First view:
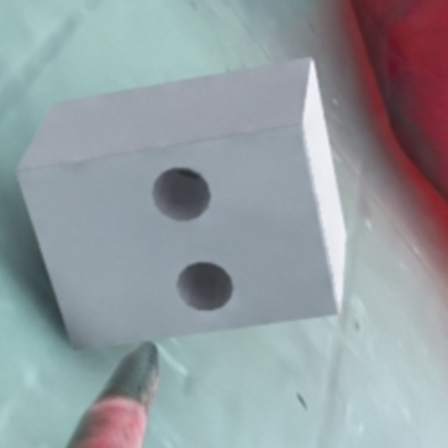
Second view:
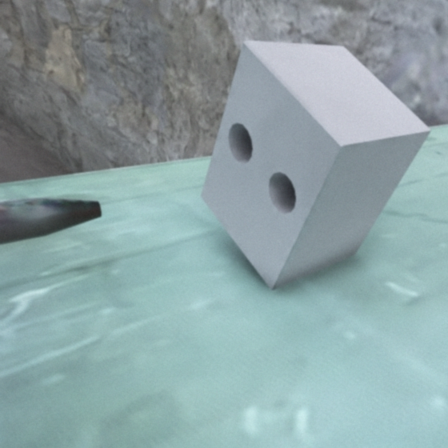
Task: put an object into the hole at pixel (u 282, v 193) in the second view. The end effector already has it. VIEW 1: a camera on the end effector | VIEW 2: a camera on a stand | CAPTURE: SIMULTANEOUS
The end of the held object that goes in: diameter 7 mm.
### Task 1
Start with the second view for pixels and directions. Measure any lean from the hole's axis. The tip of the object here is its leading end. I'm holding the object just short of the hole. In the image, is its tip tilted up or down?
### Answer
Down
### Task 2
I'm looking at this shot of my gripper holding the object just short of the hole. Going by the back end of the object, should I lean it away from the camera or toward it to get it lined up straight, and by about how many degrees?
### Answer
Toward the camera, 5°
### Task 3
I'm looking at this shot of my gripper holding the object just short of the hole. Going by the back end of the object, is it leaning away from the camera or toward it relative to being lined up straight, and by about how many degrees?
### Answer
Away from the camera, 5°
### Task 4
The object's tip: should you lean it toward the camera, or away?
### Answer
away
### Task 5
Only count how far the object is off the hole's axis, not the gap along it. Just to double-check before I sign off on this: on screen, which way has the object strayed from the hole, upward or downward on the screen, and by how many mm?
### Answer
Upward, 4.6 mm
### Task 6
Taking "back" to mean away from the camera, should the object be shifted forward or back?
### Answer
forward
